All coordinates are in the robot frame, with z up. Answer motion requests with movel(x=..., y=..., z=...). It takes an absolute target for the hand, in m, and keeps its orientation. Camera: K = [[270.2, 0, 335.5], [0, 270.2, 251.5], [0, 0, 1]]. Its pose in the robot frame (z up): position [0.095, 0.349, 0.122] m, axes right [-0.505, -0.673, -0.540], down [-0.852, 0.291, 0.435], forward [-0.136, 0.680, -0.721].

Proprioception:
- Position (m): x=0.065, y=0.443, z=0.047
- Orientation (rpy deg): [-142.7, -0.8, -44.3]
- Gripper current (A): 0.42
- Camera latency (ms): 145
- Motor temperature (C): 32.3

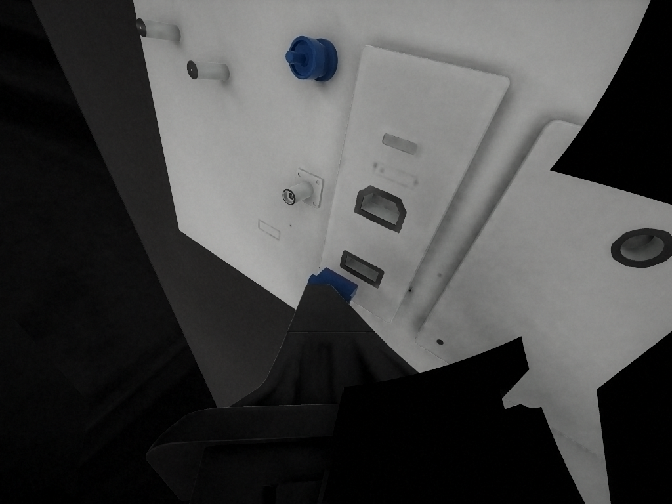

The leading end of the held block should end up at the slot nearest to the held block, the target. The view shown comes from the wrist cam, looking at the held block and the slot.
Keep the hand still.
movel(x=0.065, y=0.443, z=0.047)
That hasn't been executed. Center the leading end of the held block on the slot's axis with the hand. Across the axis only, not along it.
movel(x=0.062, y=0.442, z=0.047)
